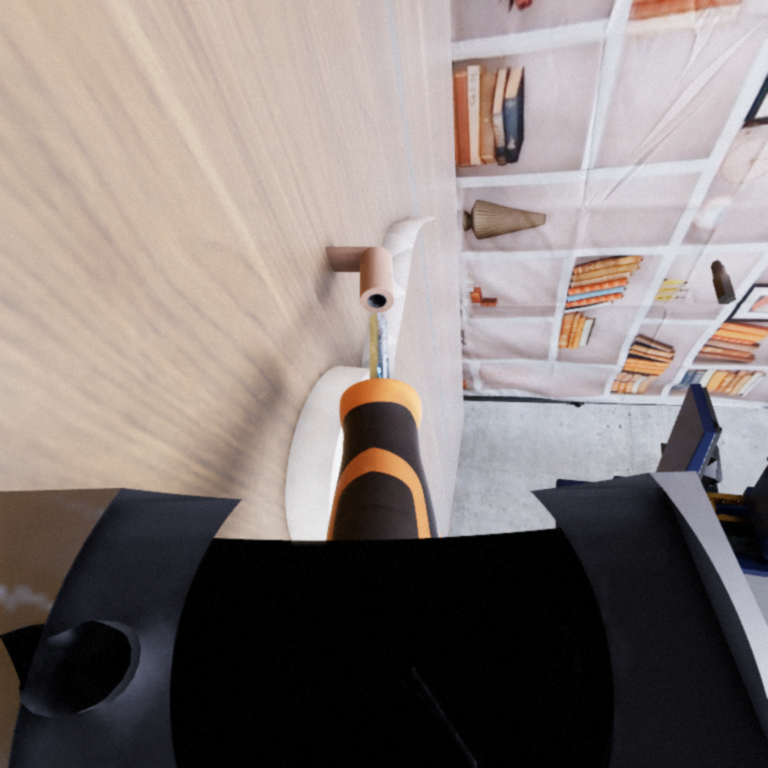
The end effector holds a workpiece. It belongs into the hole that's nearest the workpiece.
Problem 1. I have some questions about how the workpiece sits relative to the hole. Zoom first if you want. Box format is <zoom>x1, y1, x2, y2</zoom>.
<zoom>330, 260, 450, 380</zoom>
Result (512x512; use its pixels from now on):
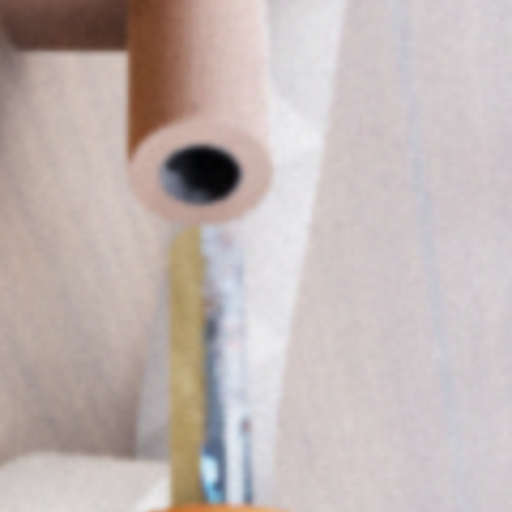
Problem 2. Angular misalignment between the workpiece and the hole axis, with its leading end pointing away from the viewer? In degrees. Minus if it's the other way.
5.5
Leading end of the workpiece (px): x=205, y=252
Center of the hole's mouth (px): x=200, y=175
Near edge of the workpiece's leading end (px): x=204, y=223
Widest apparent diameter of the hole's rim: 78 px
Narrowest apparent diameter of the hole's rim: 57 px
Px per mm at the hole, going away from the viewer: 6.3
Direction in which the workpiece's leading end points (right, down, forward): [-0.03, -0.78, 0.63]
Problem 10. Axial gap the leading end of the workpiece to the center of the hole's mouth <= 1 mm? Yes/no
No
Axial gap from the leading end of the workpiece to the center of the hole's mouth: 11.5 mm
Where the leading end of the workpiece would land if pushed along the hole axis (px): x=203, y=178
